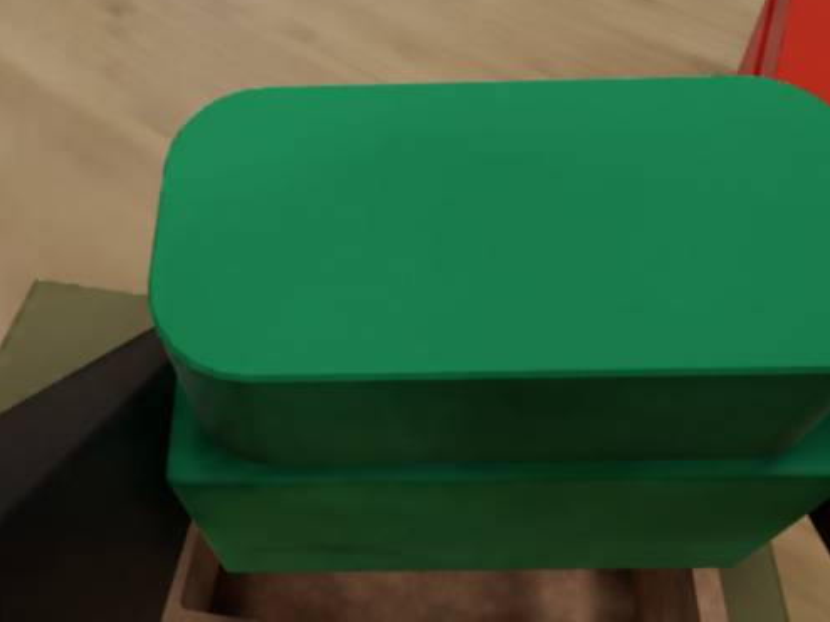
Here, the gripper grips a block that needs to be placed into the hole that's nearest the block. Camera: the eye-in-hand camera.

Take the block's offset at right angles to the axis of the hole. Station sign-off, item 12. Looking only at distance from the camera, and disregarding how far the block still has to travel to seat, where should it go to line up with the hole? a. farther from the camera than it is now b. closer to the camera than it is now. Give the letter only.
b
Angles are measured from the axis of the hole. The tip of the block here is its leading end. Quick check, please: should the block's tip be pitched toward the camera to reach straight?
Yes
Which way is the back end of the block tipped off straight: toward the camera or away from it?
The back end is tipped toward the camera.
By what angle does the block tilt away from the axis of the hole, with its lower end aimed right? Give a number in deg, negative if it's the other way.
+1
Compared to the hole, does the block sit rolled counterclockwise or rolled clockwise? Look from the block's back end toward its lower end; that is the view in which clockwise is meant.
Counterclockwise
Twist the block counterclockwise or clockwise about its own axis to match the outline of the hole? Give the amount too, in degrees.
Clockwise, 8°
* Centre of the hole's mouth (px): [446, 517]
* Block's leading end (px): [469, 442]
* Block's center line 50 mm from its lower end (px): [508, 259]
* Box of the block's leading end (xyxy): [223, 328, 740, 573]
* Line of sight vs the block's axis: 19°
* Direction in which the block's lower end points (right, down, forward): [0.04, 0.59, 0.81]
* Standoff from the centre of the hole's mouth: 16.2 mm
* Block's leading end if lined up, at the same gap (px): [462, 452]
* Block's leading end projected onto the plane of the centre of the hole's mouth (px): [453, 507]
